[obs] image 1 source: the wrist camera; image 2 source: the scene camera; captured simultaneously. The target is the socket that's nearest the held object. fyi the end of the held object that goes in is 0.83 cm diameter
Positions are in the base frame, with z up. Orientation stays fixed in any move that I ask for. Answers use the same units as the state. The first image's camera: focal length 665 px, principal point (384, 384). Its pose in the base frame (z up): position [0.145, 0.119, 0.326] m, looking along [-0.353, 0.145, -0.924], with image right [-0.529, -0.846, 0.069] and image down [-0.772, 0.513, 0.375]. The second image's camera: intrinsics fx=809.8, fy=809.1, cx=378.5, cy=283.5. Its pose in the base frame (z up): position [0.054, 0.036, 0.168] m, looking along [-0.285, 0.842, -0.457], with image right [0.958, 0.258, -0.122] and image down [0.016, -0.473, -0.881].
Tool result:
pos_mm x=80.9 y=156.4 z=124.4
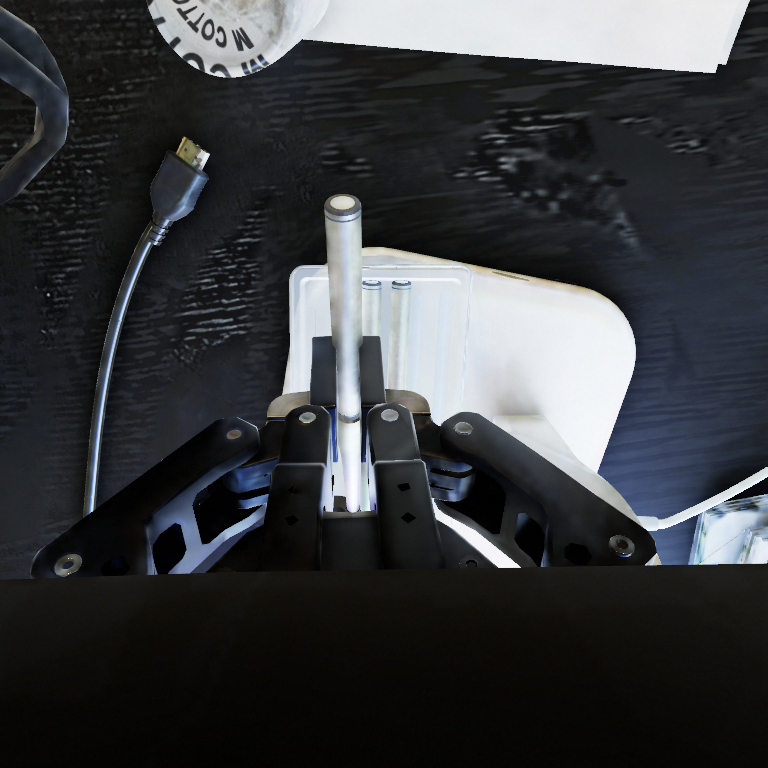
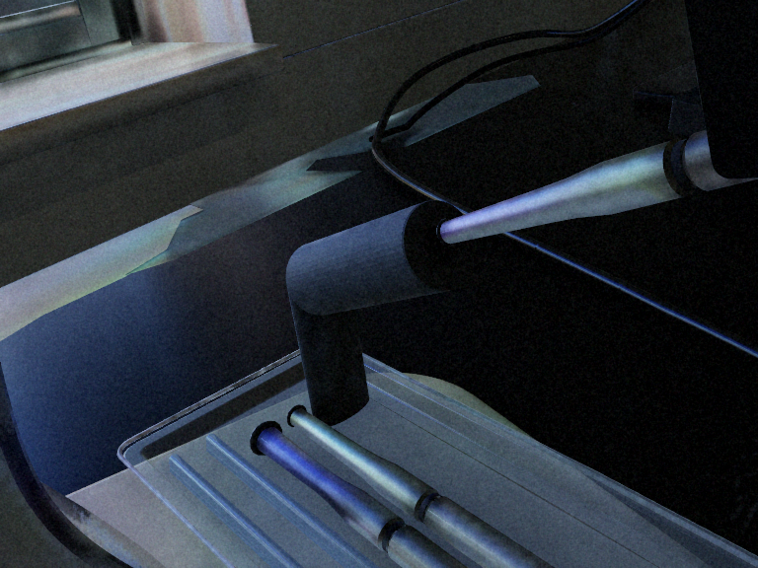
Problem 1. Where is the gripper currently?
x=80.9 y=156.4 z=124.4
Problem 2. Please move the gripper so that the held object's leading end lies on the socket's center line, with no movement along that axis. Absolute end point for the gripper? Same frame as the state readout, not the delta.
x=85.9 y=161.3 z=121.2
